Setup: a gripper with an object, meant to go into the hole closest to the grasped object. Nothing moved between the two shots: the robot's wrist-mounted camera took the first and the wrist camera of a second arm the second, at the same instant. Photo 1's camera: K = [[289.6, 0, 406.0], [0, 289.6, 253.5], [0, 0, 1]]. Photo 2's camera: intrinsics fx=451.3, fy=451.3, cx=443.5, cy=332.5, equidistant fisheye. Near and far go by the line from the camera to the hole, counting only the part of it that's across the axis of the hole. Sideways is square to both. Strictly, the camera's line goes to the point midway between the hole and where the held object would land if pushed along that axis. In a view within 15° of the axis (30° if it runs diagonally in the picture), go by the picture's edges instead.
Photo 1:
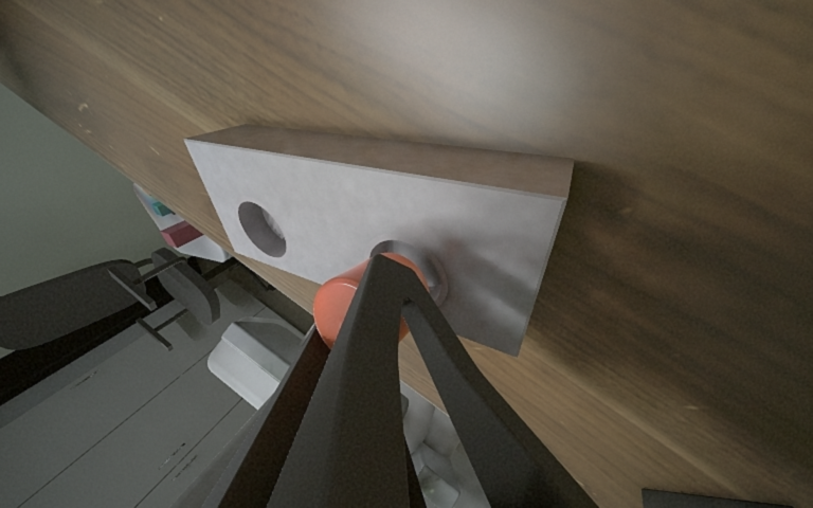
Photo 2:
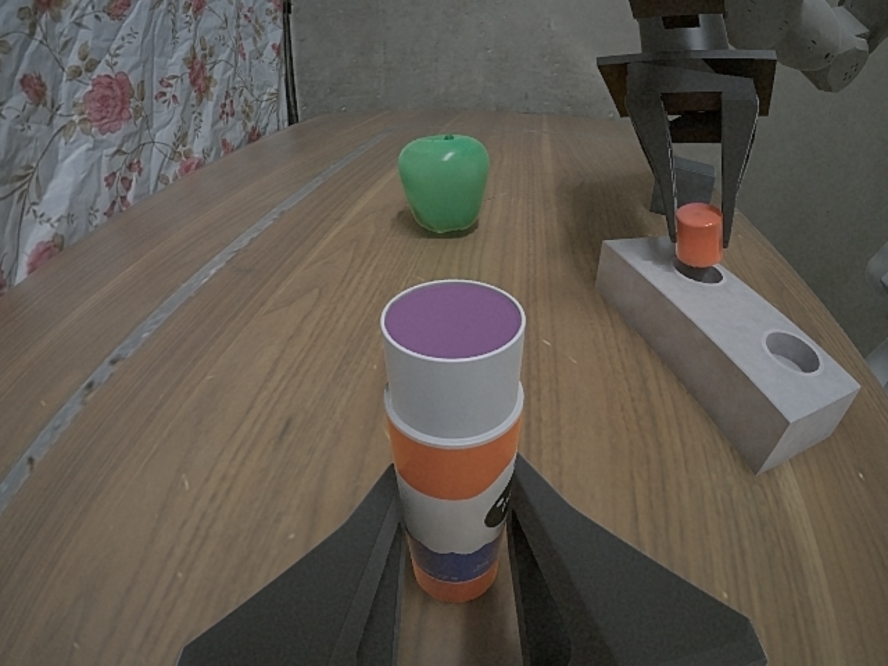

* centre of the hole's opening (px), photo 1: [403, 275]
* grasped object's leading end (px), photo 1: [393, 290]
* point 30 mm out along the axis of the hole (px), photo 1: [356, 332]
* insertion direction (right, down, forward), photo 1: [0.46, -0.53, 0.71]
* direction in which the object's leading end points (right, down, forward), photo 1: [0.44, -0.26, 0.86]
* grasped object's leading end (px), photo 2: [699, 253]
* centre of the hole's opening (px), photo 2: [698, 270]
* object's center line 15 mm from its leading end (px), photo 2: [699, 230]
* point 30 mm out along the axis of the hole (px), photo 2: [710, 221]
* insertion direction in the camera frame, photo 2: [0.02, 0.81, 0.59]
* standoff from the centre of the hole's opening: 10 mm
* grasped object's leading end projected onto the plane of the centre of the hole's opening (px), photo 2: [695, 269]
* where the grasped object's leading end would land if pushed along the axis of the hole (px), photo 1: [406, 273]
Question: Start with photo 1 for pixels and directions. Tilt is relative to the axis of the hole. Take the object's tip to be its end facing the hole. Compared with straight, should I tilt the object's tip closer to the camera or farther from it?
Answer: Closer to the camera.
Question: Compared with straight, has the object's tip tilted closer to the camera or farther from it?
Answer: Farther from the camera.
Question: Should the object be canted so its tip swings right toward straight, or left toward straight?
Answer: Left
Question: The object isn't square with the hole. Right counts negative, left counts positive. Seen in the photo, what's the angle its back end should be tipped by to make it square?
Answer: -8°
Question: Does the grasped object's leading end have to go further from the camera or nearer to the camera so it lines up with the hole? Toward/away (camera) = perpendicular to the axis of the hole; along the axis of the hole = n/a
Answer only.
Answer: further
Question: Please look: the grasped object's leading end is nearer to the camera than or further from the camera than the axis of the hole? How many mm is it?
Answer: 2 mm nearer
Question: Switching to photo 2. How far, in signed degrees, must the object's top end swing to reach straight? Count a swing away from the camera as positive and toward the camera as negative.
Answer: +13°
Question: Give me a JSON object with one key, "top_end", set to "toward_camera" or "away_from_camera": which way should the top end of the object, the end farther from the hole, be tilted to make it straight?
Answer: {"top_end": "away_from_camera"}
